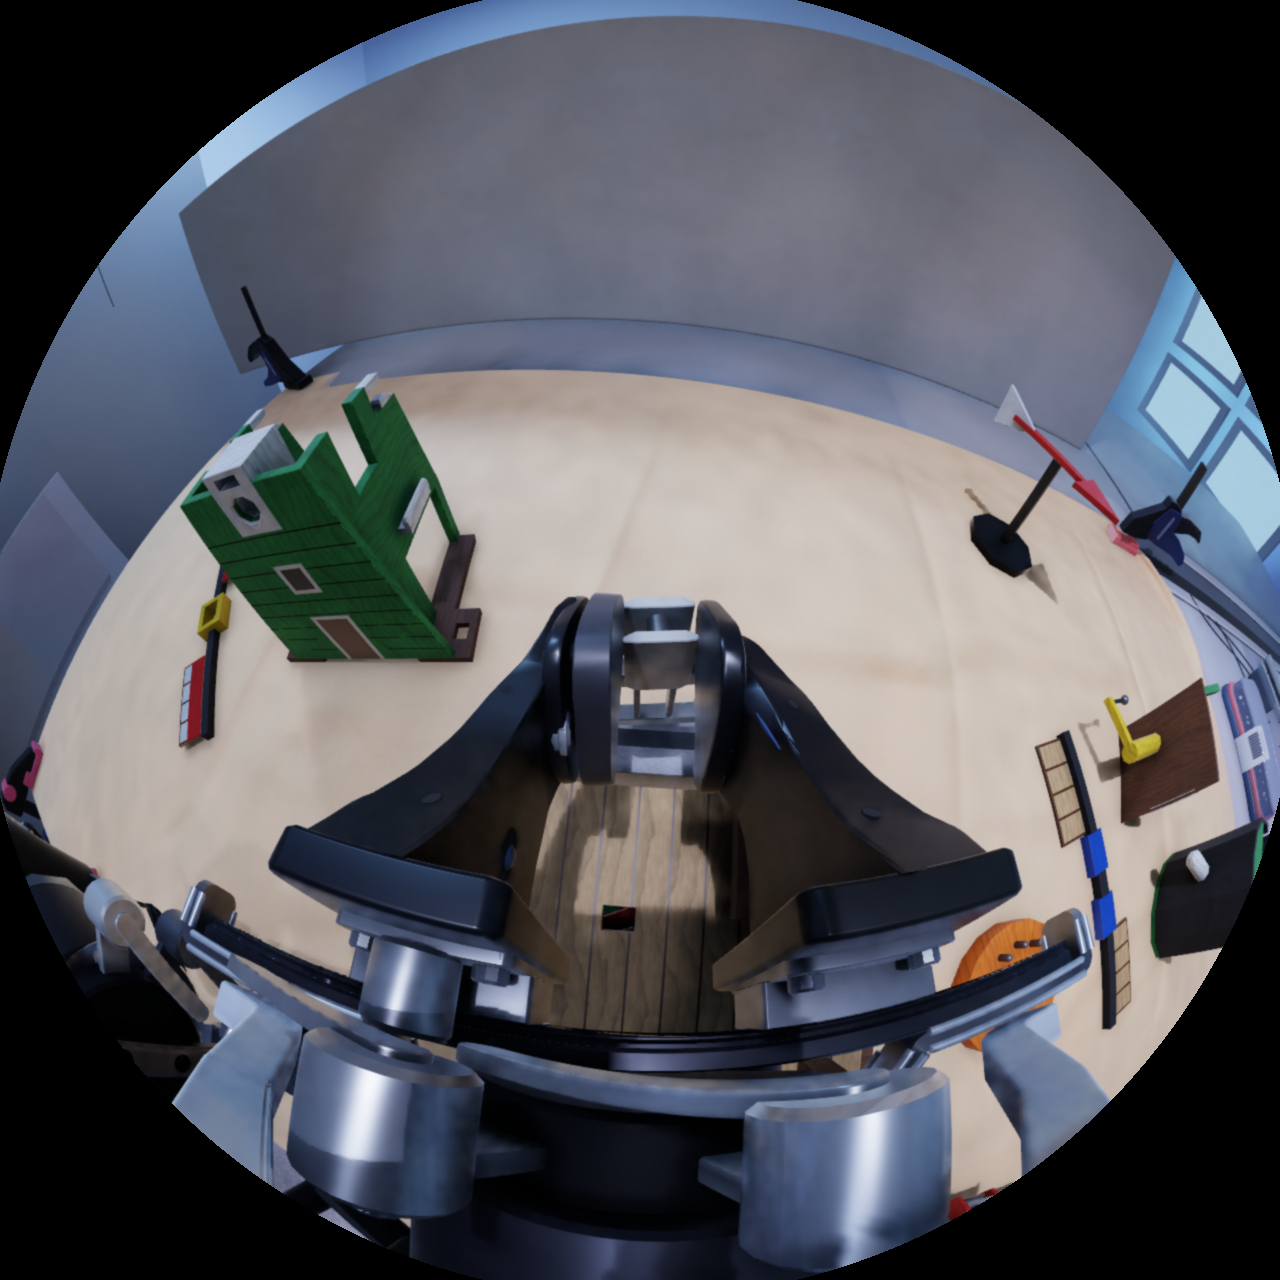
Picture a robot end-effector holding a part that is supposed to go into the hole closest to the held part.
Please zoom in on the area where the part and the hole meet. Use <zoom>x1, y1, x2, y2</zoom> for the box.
<zoom>530, 560, 770, 800</zoom>
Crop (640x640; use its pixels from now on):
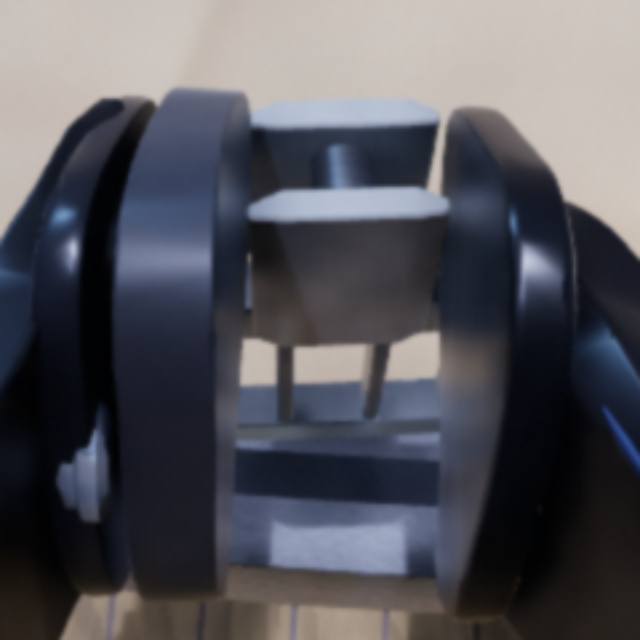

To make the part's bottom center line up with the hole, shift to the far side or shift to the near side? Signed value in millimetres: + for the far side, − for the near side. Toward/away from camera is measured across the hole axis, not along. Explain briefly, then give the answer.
Bottom at (324, 427), hole at (334, 477)
Gap along the axis ≈ 14.1 mm
Pushed straight in, it lands at (322, 462)
Its miss has a component of 14.3 px to the far side
Scale that way ≈ 6.37 px/mm
Offset = 14.3 / 6.37 = 2.2 mm
=> -2.2

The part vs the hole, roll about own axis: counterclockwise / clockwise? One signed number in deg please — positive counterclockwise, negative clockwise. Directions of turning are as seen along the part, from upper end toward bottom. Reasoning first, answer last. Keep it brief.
Across its bottom, its midline runs from (174, 432) to (473, 420)
Matched to the hole, that would run from (175, 416) to (473, 436)
So it's rolled about 6° counterclockwise
=> 6

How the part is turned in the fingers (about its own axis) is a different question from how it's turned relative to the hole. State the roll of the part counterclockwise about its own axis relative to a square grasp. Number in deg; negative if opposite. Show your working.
Across its bottom, its midline runs from (174, 432) to (473, 420)
Square in the fingers, that would run from (175, 419) to (473, 434)
So it's rolled about 5° counterclockwise
=> 5

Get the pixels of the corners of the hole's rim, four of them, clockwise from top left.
(187, 444), (484, 463), (483, 509), (182, 489)

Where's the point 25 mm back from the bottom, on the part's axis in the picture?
(331, 350)

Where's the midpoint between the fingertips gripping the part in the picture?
(347, 150)

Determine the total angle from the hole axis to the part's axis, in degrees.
0 deg
